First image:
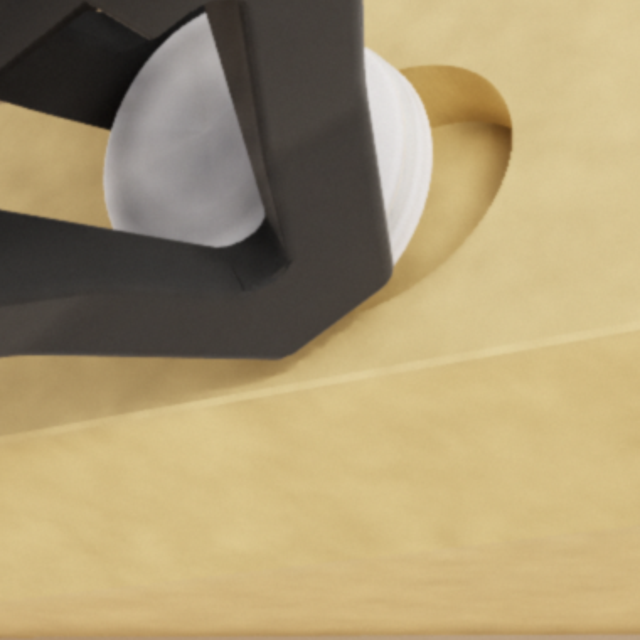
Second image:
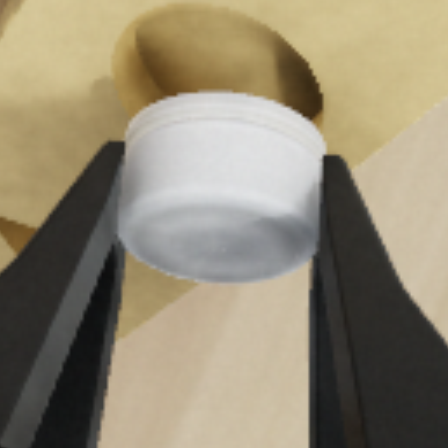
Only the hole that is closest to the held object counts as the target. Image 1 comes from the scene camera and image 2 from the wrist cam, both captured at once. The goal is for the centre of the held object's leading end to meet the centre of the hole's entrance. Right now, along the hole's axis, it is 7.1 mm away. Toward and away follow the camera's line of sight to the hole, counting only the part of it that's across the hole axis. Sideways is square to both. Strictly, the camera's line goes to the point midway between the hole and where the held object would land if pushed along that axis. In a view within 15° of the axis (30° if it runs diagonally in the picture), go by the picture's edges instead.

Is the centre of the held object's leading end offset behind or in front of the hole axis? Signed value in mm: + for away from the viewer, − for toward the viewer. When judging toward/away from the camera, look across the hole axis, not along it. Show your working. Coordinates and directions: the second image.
The second image: leading end at [224, 150], hole at [214, 94]
The first image: leading end at [309, 189], hole at [367, 188]
Let g be the gap along the axis, d the offset away from the second image's camera, and s the offset to the right in the second image
s ≈ 4.9 mm
In the second image it looks 6.9 mm out along the axis: 0.71 g + 0.7 d - 0.02 s = 6.9
In the first image it looks -4.5 mm across the axis (right is positive): -0.91 d - 0.41 s = -4.5
Solving: g = 7.2 mm, d = 2.7 mm
Answer: 2.7
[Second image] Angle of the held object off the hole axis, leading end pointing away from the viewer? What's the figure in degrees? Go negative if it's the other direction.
-8
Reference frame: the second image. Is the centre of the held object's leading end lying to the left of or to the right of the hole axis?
right
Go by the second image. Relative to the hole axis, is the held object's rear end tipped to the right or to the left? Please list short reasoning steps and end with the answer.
Leading end at [224, 150]
10 mm back along its center line: [219, 208]
If it were straight, that would be at [203, 197]
The difference has a component of 19.7 px to the right
At about 7.04 px/mm, that's 19.7 / 7.04 = 2.8 mm
Its rear end leans asin(2.8 / 10) = 16° that way, so its leading end points to the left
Answer: right
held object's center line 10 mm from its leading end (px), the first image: [247, 154]
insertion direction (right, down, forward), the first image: [0.53, 0.62, 0.58]
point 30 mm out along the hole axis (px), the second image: [143, 239]
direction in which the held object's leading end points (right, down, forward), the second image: [0.06, -0.75, 0.66]
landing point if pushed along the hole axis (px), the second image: [238, 119]
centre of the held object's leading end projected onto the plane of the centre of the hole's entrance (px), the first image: [345, 232]
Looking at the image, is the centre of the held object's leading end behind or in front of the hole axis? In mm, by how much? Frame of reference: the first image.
3.3 mm in front
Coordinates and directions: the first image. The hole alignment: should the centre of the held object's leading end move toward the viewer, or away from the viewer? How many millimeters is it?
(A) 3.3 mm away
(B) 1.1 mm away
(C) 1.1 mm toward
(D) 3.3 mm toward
A
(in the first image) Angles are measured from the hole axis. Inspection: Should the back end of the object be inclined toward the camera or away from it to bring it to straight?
The back end should be inclined 12° away from the camera.
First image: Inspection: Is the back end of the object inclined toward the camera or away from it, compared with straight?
The back end is inclined 12° toward the camera.
